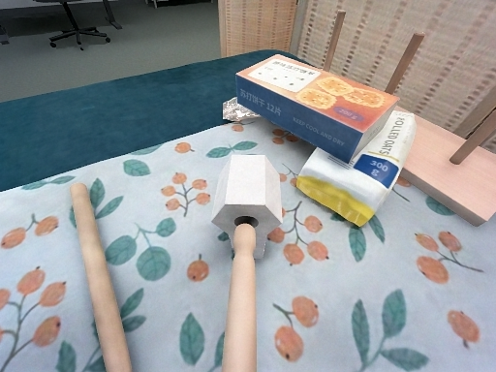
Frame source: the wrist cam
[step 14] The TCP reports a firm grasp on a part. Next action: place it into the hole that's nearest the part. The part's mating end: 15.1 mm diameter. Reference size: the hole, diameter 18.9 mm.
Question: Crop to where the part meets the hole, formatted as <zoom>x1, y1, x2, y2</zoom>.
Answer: <zoom>180, 180, 310, 310</zoom>
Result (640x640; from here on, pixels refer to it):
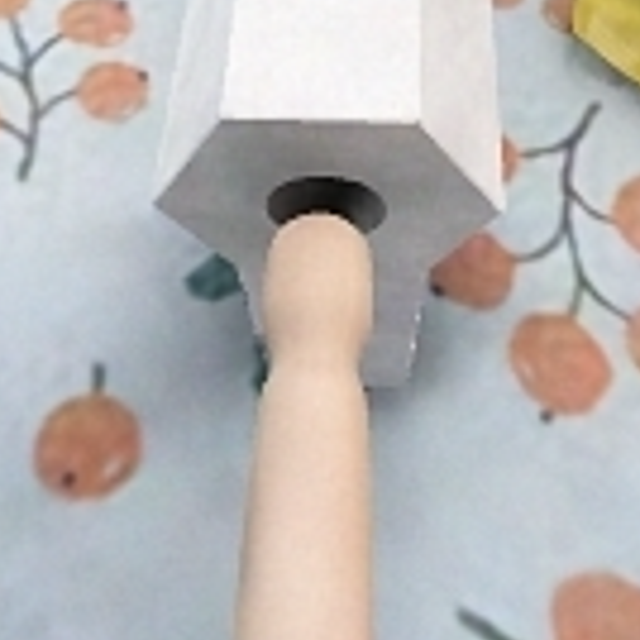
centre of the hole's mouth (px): (325, 209)
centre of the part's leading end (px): (320, 220)
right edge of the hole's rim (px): (386, 213)
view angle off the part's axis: 58°
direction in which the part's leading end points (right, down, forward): [0.03, -0.74, 0.67]
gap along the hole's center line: 7.7 mm
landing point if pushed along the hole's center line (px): (323, 175)

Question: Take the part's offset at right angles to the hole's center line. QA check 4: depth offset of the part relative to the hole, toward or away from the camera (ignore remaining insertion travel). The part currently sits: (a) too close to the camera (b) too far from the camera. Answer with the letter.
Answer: a

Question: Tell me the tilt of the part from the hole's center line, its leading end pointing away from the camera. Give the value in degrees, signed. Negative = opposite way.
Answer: 1
